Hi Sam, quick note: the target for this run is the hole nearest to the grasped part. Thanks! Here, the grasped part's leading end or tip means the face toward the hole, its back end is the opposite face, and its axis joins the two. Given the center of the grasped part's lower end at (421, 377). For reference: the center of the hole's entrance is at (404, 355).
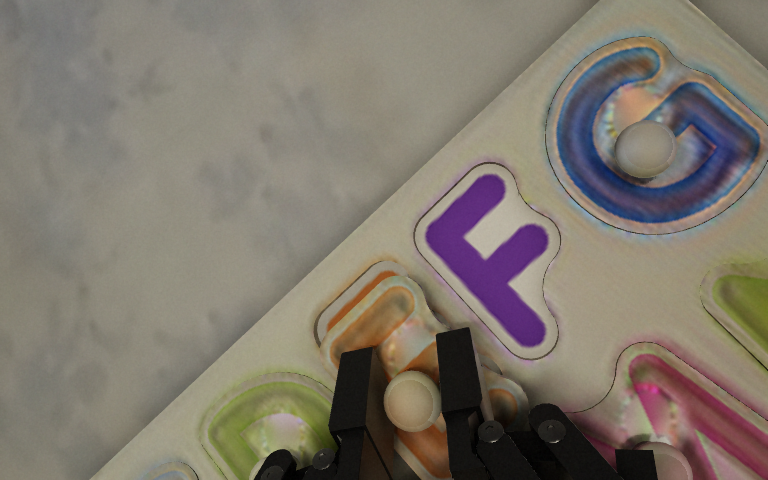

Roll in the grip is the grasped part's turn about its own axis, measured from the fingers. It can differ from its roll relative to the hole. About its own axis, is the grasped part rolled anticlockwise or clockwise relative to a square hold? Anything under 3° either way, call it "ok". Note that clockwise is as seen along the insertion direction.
Anticlockwise
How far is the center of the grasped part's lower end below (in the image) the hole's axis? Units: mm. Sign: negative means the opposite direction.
3.5
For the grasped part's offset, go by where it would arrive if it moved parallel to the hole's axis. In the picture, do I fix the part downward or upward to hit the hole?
Fix it upward in the picture.
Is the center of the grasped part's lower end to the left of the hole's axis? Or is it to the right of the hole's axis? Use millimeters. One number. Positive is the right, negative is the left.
5.6
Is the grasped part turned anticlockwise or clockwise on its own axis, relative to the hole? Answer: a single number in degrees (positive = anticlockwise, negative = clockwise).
1
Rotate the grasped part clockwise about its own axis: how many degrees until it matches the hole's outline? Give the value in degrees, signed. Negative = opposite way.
1
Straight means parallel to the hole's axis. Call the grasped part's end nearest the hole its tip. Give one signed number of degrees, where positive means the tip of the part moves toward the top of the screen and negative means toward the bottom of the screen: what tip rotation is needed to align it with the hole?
3
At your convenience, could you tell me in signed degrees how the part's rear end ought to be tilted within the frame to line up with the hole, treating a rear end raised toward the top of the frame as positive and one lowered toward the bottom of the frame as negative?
-3°
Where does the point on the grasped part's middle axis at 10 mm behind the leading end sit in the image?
(414, 383)
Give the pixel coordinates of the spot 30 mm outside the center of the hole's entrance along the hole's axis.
(376, 379)
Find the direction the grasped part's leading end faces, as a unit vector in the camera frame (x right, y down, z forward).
[0.22, 0.11, 0.97]
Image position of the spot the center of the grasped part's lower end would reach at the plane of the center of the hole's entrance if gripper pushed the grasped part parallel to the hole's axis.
(426, 370)
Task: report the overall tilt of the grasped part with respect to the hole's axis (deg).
3
